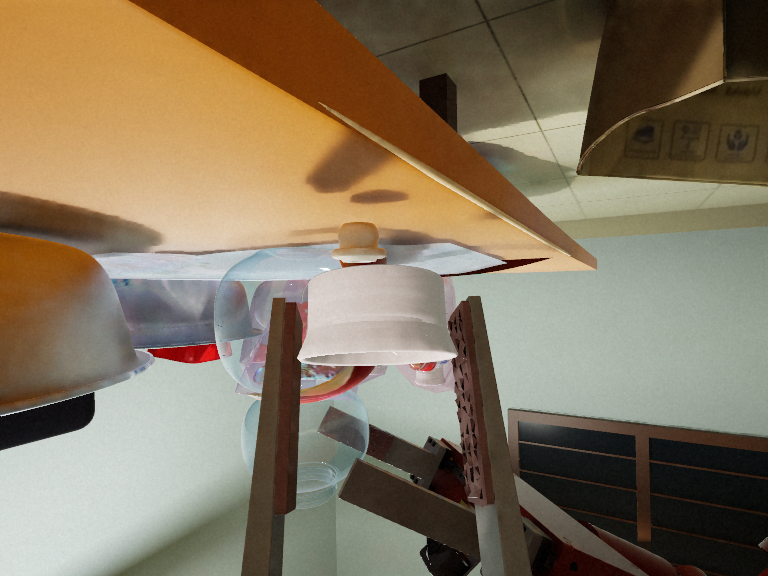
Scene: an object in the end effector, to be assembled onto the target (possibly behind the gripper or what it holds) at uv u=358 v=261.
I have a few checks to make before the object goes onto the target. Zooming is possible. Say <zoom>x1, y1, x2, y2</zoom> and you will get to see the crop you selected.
<zoom>230, 190, 460, 420</zoom>
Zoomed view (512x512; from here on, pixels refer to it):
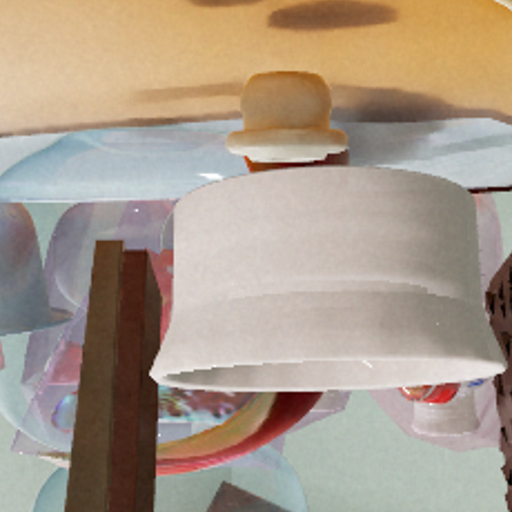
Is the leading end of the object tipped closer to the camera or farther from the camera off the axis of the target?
Farther
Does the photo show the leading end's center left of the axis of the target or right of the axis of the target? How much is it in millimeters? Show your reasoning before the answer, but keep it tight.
Leading end at (325, 209), target at (287, 159)
Gap along the axis ≈ 7.2 mm
Pushed straight on, it lands at (324, 158)
Its miss has a component of 37.5 px right
Scale that way ≈ 7.12 px/mm
Offset = 37.5 / 7.12 = 5.3 mm
Final answer: Right, 5.3 mm
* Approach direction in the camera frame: [-0.02, -1.00, 0.01]
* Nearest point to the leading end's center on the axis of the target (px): (287, 210)
